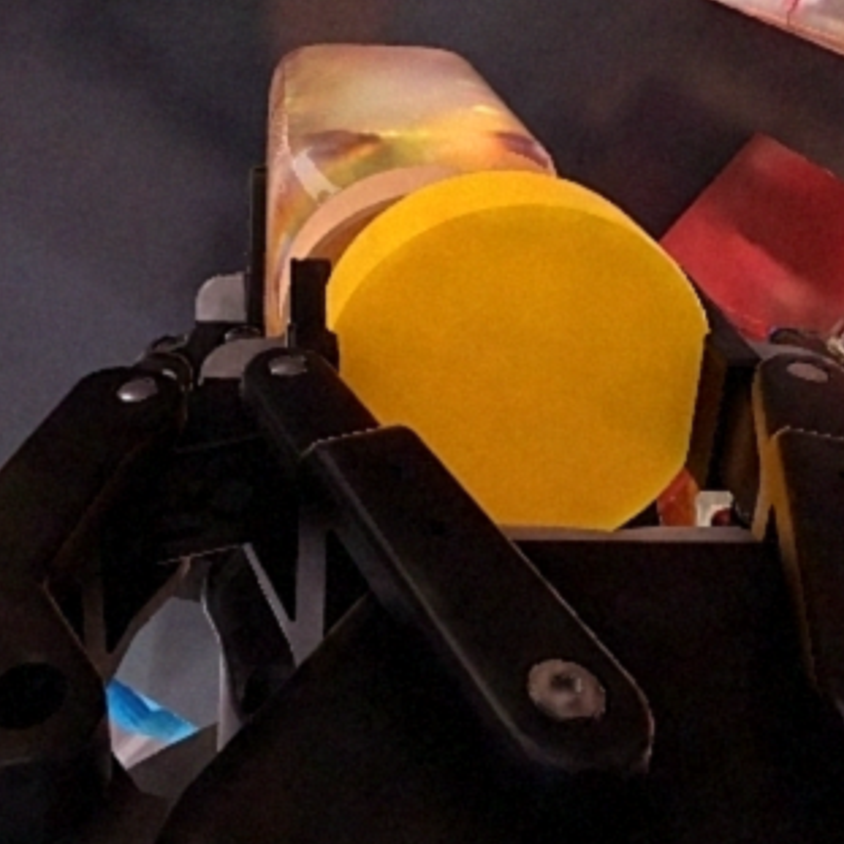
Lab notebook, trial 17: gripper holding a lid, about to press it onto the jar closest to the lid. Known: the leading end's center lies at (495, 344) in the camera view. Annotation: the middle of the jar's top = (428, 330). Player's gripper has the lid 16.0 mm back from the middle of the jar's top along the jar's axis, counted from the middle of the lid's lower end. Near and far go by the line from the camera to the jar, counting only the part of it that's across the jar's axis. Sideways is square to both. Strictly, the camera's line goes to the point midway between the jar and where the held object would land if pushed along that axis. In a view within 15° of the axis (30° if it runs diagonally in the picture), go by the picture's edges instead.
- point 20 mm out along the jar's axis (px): (448, 392)
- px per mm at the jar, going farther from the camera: 4.9
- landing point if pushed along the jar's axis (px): (475, 299)
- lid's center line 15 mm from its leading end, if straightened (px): (517, 396)
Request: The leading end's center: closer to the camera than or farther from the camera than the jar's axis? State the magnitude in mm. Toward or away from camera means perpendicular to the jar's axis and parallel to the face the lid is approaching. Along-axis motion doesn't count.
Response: closer, 2.8 mm
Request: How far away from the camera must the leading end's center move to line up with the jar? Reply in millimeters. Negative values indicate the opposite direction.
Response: 2.8
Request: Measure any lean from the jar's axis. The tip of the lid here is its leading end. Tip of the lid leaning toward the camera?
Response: No
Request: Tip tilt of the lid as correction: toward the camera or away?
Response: As correction, the tip should be tilted 4.0° toward the camera.
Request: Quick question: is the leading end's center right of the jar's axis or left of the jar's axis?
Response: right
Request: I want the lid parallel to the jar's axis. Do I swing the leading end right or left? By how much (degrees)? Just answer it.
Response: left, 0.1°
